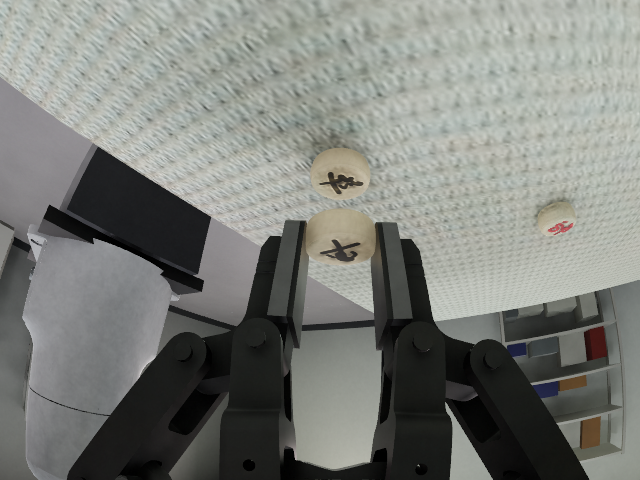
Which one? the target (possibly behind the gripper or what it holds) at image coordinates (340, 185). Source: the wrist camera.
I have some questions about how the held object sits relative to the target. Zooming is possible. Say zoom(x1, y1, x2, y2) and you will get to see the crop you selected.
zoom(260, 120, 430, 290)
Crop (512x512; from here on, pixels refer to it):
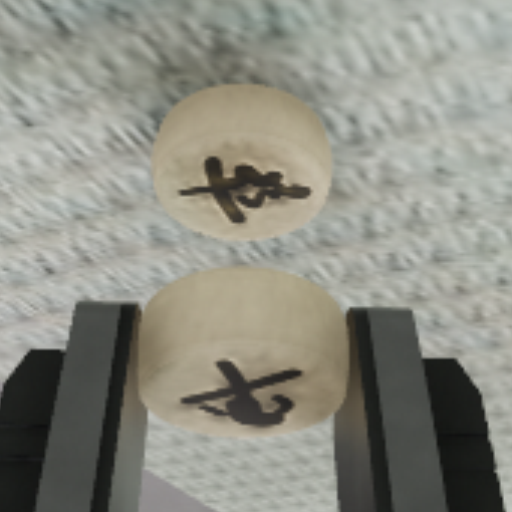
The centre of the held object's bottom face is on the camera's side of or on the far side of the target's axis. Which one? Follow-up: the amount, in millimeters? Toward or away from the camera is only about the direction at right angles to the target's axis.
camera's side, 6 mm
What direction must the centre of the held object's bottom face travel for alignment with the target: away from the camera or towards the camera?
away
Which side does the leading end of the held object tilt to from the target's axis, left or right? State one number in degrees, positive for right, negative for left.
-0.7
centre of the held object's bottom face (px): (243, 317)
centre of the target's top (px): (241, 195)
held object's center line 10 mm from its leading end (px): (242, 394)
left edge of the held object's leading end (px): (141, 316)
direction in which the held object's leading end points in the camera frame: [0.04, -0.88, 0.47]
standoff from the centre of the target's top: 23 mm
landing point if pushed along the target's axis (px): (246, 166)
